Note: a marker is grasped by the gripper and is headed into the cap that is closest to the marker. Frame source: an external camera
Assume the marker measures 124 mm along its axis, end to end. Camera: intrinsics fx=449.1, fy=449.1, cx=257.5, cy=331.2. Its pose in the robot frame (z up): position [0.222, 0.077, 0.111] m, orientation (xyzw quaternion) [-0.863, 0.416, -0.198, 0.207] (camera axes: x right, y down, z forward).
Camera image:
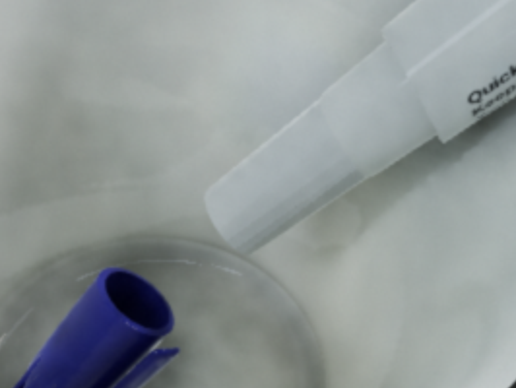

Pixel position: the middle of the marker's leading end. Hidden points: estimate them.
(231, 221)

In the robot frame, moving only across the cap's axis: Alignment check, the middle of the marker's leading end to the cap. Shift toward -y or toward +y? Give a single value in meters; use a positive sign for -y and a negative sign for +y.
-0.0029

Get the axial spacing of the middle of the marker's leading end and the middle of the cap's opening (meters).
0.0227 m

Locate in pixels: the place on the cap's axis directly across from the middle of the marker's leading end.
(222, 207)

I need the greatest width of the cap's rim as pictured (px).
77 px

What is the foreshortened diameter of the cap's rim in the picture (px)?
39 px

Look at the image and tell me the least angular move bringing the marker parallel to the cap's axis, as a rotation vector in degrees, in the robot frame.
[-9, 4, 8]

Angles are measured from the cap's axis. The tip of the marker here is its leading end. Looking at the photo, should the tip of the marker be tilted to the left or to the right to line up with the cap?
To the right.

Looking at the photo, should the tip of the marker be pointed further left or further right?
It should be pointed further right.

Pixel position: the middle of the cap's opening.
(138, 299)

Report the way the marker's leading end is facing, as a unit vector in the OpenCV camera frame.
[-0.77, 0.43, 0.48]

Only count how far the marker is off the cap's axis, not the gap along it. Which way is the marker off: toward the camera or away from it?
Toward the camera, 1.9 mm.

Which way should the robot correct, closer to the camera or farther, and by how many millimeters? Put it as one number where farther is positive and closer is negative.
+1.9 mm

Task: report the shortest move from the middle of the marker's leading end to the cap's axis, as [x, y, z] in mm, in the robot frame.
[1.3, 2.9, 0.1]

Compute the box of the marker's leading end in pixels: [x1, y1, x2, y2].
[204, 188, 256, 255]

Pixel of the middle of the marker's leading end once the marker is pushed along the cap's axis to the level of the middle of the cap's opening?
(146, 313)

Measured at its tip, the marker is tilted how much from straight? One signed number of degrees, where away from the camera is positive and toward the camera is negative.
+8°

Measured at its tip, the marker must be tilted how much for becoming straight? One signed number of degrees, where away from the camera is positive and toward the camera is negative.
-8°

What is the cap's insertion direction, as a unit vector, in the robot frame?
[-0.57, 0.28, -0.77]

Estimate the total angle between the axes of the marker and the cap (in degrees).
12°
